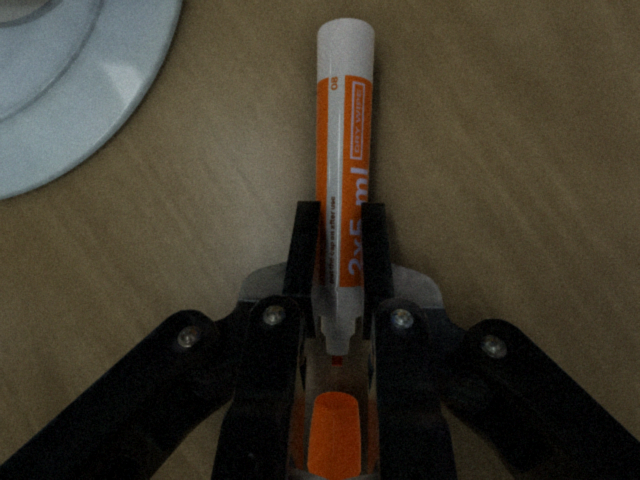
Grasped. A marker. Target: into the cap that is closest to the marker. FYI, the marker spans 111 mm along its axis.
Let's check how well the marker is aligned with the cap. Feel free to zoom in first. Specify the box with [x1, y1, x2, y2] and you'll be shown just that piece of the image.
[240, 260, 440, 460]
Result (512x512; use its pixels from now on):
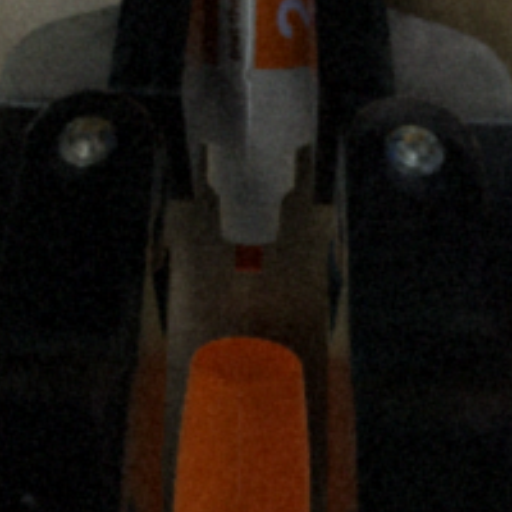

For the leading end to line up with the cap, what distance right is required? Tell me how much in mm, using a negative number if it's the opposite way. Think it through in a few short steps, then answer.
Leading end at (248, 276), cap at (246, 360)
Gap along the axis ≈ 12.1 mm
Pushed straight in, it lands at (244, 366)
Its miss has a component of 1.8 px left
Scale that way ≈ 7.47 px/mm
Offset = 1.8 / 7.47 = 0.2 mm
Answer: 0.2

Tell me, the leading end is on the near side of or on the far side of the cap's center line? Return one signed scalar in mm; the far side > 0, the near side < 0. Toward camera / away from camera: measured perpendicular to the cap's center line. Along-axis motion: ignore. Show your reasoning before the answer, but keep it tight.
Leading end at (248, 276), cap at (246, 360)
Gap along the axis ≈ 12.1 mm
Pushed straight in, it lands at (244, 366)
Its miss has a component of 6.3 px to the near side
Scale that way ≈ 3.48 px/mm
Offset = 6.3 / 3.48 = 1.8 mm
Answer: -1.8

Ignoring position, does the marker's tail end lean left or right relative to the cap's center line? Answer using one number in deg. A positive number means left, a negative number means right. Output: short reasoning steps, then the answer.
Leading end at (248, 276)
30 mm back along its center line: (254, 52)
If it were straight, that would be at (257, 51)
The difference has a component of 2.7 px left
At about 7.58 px/mm, that's 2.7 / 7.58 = 0.4 mm
Its tail end leans asin(0.4 / 30) = 1° that way, so its leading end points right
Answer: 1

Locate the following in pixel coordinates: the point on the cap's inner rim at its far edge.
(247, 339)

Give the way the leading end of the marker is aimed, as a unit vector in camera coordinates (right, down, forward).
[-0.02, 1.00, 0.05]

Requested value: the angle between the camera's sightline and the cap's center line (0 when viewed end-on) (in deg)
65
